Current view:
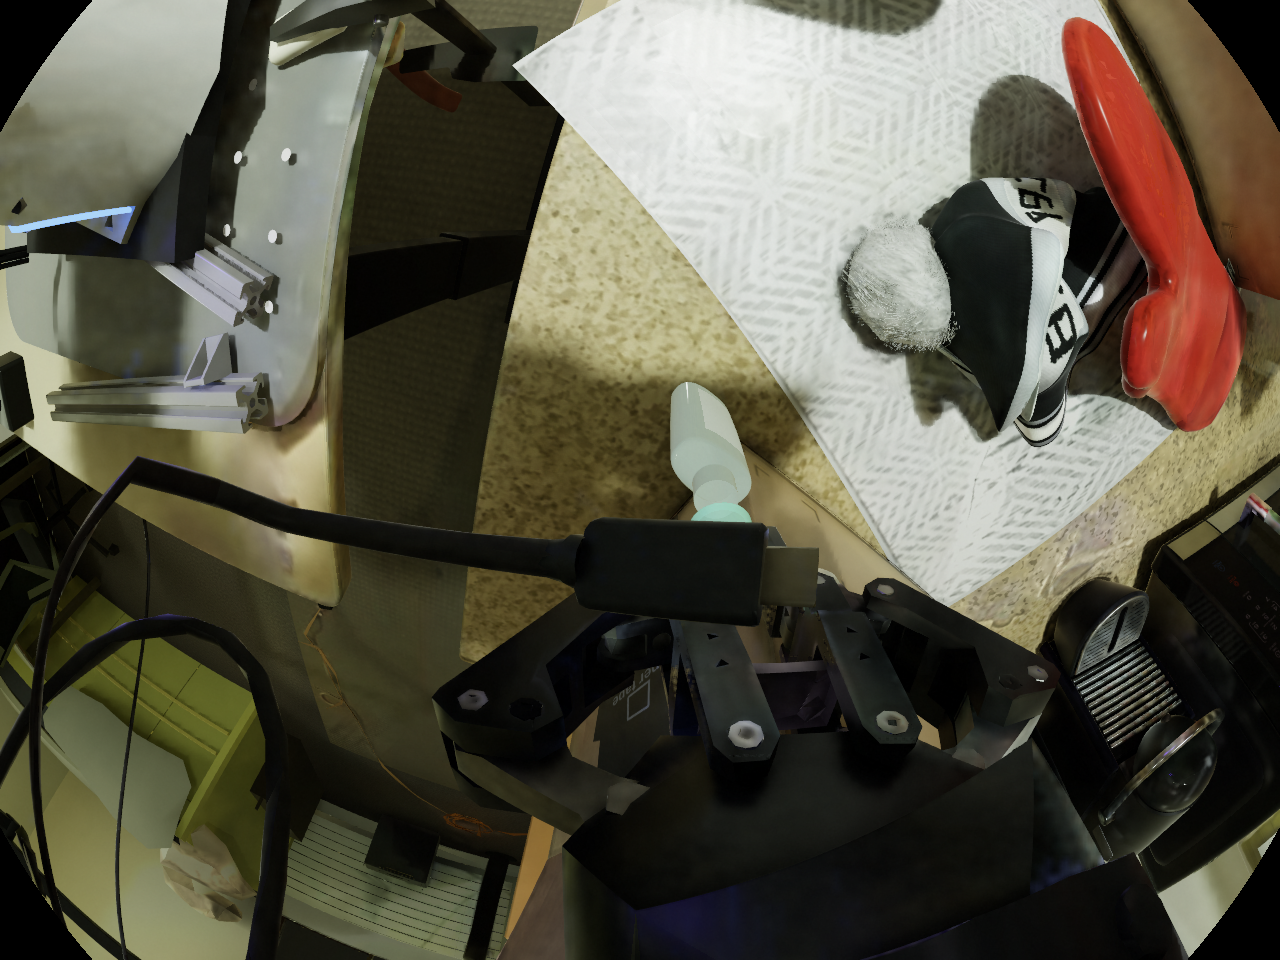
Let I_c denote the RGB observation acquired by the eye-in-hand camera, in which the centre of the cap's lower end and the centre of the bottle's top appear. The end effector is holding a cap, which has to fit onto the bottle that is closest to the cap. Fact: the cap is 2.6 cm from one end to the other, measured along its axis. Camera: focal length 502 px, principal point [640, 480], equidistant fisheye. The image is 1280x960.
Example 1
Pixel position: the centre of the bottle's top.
[716, 499]

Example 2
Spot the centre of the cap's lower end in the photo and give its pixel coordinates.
[720, 525]

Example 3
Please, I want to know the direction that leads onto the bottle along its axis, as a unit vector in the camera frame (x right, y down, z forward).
[0.05, -0.48, 0.88]

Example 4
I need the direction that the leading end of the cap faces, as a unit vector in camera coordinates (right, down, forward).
[0.01, -0.61, 0.80]

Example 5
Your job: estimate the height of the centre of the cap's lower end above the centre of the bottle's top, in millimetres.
17.8 mm

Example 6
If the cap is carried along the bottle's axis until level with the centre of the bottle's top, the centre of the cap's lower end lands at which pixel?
[716, 500]

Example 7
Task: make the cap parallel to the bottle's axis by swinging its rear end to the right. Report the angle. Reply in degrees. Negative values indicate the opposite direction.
-1

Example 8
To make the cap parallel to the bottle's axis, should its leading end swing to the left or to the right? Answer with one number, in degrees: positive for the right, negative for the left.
+1

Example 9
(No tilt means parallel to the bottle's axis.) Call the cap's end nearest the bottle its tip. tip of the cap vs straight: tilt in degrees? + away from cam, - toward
-9°

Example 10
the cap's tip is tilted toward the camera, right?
yes
